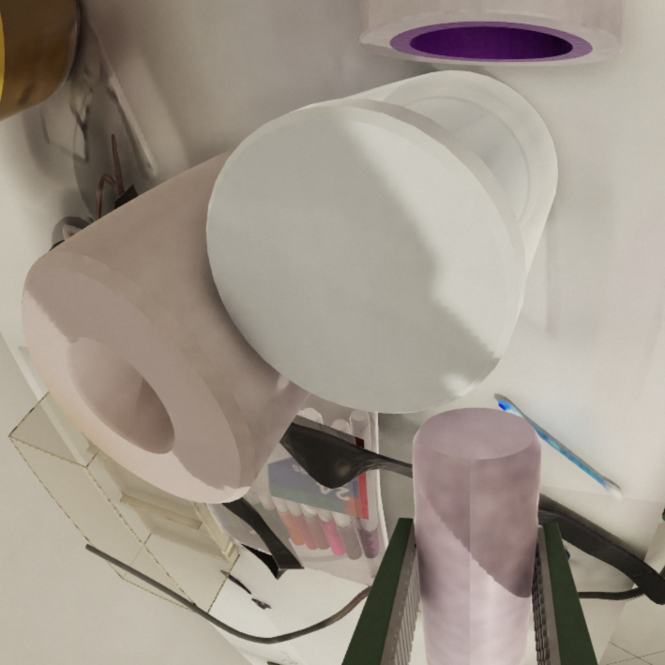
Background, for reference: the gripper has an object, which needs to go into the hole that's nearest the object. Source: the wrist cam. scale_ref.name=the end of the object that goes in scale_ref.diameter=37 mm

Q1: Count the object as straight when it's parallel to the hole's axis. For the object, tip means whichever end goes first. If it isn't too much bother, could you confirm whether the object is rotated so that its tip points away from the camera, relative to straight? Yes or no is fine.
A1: Yes

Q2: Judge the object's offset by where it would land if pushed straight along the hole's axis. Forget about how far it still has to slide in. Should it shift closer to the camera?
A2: No

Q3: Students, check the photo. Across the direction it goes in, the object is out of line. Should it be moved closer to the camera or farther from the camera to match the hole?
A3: Farther

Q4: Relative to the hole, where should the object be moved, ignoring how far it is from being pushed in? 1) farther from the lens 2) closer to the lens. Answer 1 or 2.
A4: 1

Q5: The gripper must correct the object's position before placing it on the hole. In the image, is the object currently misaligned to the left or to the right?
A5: To the left

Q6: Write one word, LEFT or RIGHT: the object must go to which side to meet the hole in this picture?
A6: RIGHT

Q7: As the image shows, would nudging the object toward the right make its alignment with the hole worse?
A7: No
